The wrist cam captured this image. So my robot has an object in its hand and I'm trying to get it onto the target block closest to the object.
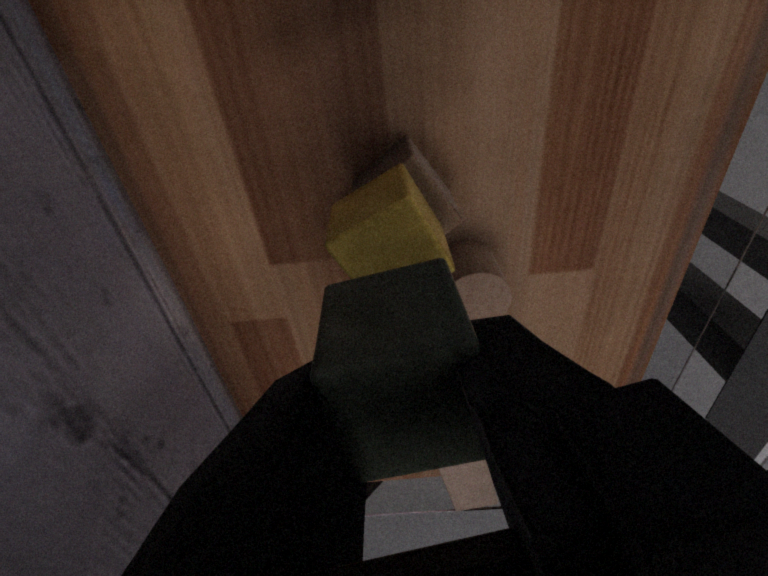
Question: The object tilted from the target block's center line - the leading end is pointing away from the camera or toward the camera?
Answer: Away
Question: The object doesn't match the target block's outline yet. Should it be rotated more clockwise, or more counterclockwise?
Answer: It should be rotated more counterclockwise.
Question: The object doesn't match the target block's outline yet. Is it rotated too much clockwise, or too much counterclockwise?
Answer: It's rotated too much clockwise.
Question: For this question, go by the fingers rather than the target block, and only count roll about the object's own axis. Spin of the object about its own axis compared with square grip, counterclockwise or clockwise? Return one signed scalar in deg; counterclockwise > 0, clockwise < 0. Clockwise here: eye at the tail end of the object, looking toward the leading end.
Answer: -6
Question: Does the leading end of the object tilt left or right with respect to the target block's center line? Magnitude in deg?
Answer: Left, 1°
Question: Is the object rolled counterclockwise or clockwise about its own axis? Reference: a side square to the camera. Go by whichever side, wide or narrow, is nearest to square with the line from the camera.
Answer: Counterclockwise
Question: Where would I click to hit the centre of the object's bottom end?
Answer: x=397, y=323
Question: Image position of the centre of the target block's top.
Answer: x=391, y=259
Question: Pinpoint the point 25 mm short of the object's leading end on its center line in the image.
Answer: x=407, y=407
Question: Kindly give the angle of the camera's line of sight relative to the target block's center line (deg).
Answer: 31°
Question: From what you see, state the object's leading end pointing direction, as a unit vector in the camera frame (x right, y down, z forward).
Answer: [-0.04, -0.50, 0.86]
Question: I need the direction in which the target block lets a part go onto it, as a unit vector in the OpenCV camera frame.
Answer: [-0.03, -0.57, 0.82]
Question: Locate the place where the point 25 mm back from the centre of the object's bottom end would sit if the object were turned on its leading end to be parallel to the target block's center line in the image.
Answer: x=405, y=416
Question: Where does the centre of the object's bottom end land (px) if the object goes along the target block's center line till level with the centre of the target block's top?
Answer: x=391, y=259
